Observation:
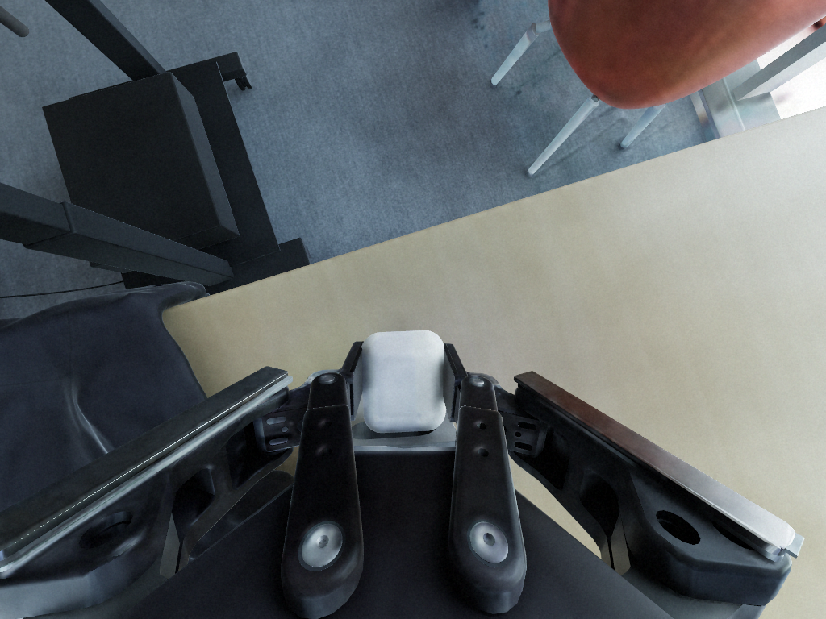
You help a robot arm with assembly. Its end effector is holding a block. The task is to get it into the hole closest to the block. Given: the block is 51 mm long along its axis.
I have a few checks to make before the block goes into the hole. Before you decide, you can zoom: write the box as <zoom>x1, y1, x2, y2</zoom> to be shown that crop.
<zoom>290, 300, 520, 530</zoom>
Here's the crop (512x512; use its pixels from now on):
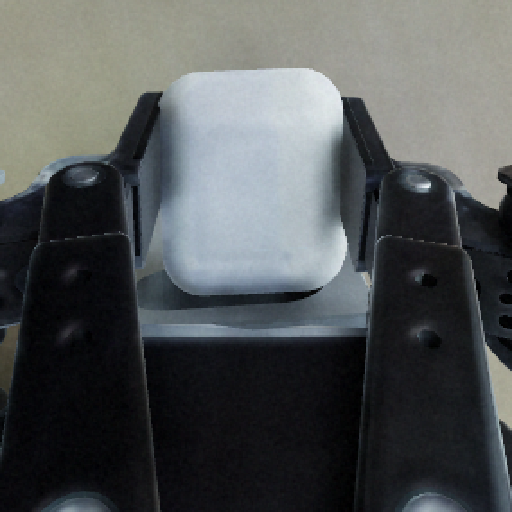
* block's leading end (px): (255, 285)
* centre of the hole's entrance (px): (228, 283)
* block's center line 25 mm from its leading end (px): (251, 182)
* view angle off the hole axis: 69°
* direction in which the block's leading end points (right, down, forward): [0.03, 1.00, 0.09]
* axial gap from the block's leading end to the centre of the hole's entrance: 1.1 mm
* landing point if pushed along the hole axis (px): (255, 290)
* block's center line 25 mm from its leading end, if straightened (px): (250, 177)
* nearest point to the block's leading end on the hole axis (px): (227, 278)
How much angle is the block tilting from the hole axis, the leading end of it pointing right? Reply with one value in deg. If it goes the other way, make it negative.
-1
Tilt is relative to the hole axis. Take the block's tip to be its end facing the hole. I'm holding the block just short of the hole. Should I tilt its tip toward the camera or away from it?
Toward the camera.
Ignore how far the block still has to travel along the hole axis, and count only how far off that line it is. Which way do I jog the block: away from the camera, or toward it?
away
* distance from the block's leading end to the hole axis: 8.6 mm
